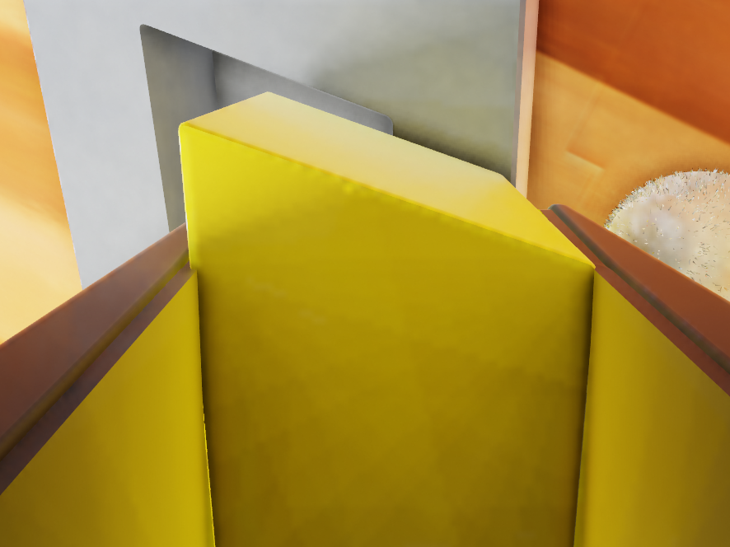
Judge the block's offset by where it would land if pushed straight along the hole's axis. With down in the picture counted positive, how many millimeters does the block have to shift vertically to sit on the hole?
-4.2 mm

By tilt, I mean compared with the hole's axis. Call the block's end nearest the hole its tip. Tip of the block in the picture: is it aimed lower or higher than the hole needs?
lower

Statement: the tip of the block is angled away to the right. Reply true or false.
false

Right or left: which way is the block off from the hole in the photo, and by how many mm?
Right, 15.9 mm
